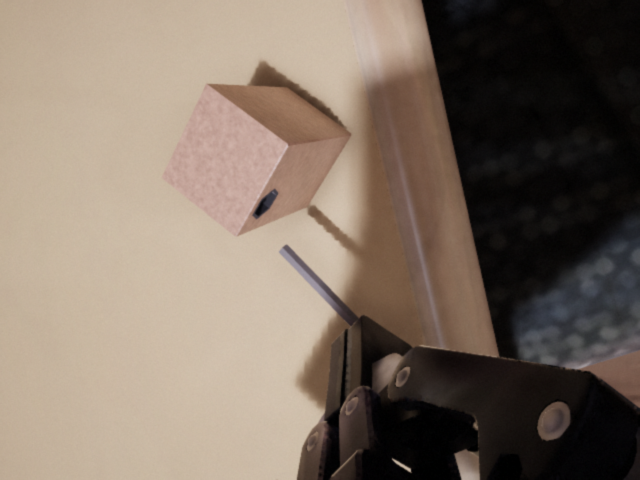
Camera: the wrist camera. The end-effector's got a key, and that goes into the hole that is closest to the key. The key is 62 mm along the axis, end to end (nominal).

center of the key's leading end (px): [283, 248]
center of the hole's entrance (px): [265, 204]
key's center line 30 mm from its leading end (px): [345, 312]
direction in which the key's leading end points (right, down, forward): [-0.69, -0.70, 0.20]
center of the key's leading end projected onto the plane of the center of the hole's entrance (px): [258, 229]
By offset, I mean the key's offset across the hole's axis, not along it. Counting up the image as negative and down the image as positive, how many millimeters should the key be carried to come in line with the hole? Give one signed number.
-8 mm
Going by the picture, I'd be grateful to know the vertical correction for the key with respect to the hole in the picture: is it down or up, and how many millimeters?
Up, 8 mm
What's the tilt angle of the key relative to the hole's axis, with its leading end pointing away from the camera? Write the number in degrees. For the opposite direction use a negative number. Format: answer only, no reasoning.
1
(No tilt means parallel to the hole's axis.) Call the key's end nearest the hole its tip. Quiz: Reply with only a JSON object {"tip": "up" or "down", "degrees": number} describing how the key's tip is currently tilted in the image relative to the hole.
{"tip": "up", "degrees": 8}
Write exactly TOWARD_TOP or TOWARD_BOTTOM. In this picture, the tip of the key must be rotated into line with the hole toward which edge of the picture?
TOWARD_BOTTOM
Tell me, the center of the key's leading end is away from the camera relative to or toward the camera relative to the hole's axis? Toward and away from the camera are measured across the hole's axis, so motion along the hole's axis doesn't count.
away
